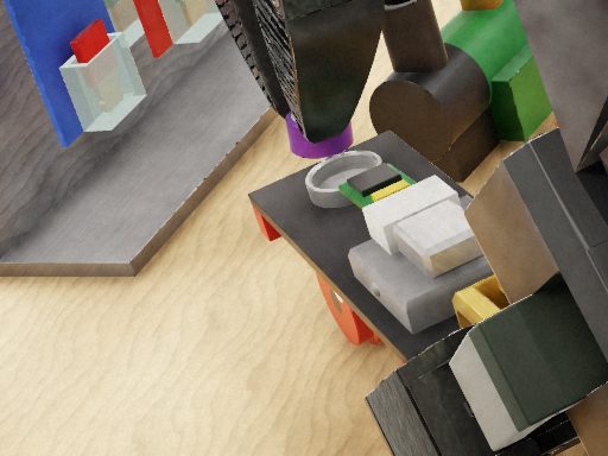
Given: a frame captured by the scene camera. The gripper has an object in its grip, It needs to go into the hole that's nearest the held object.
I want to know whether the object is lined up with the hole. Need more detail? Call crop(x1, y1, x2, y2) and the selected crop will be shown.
crop(260, 130, 410, 280)
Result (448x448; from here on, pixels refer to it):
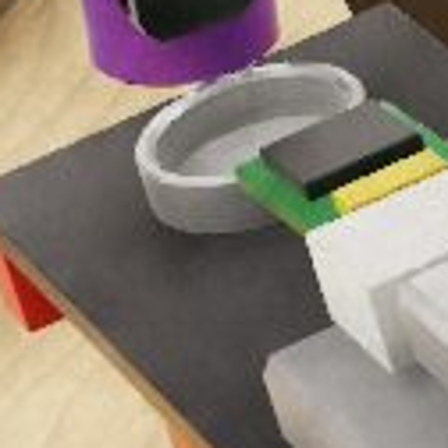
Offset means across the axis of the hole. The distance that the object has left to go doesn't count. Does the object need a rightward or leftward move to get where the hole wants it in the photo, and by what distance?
Rightward, 3.5 mm
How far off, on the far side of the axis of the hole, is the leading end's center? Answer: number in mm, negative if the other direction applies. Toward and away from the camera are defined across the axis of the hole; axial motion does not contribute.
-11.1
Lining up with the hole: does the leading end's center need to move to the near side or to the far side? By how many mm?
11.1 mm to the far side
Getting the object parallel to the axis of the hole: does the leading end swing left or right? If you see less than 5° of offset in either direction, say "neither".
Right
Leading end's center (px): [185, 47]
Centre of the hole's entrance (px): [249, 121]
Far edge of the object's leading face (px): [173, 9]
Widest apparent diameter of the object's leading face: 193 px
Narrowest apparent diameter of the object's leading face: 80 px
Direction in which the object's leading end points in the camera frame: [0.14, 0.88, 0.46]
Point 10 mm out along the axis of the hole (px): [220, 32]
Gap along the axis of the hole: 14.8 mm
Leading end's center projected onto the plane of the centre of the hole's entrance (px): [229, 181]
